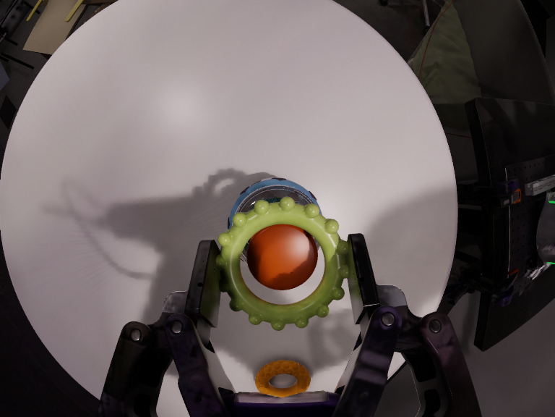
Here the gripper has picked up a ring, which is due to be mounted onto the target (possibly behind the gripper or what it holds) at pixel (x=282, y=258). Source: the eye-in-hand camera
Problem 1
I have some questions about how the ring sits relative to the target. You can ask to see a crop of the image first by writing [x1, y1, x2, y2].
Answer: [190, 170, 360, 340]
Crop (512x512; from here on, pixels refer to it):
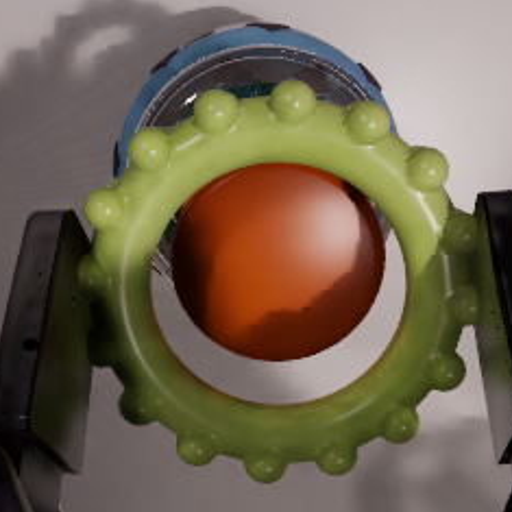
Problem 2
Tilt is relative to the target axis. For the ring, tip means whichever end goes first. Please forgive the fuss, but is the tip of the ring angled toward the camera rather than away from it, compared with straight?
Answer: No
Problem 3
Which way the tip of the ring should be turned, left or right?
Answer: It should be turned to the left.
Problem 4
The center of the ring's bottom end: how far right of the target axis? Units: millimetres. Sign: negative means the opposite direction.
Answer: 0
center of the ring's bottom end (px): [279, 278]
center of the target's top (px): [279, 265]
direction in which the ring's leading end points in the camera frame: [0.03, -0.04, 1.00]
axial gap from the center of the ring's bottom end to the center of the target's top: 8 mm
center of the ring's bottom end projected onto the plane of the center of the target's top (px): [276, 266]
